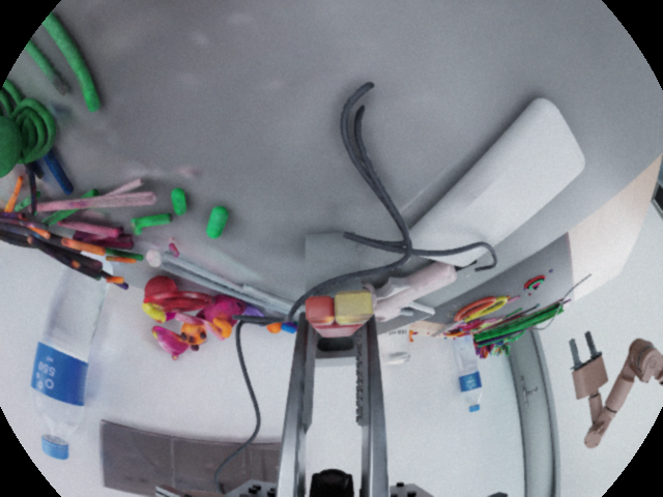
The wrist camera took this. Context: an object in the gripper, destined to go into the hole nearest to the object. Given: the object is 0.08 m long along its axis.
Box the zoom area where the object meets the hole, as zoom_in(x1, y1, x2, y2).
zoom_in(260, 240, 420, 400)
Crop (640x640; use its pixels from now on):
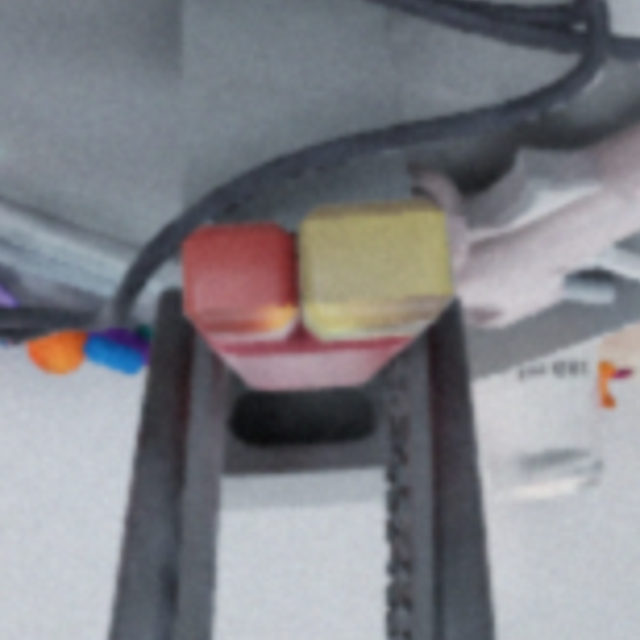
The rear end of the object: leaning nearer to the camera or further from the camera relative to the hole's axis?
Nearer
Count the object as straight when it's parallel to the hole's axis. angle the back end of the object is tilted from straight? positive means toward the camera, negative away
+12°
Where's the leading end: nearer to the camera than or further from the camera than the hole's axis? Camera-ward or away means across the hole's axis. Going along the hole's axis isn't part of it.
Further
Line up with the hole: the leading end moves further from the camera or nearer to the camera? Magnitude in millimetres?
6.9 mm nearer
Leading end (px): (308, 353)
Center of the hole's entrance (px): (303, 401)
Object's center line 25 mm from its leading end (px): (309, 336)
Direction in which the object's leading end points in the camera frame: [0.02, 0.39, 0.92]
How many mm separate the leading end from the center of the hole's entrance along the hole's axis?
Hard to tell when looking along the axis: roughly 0 to 15 mm. A side view would help.
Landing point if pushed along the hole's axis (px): (308, 358)
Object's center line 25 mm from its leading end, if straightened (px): (311, 295)
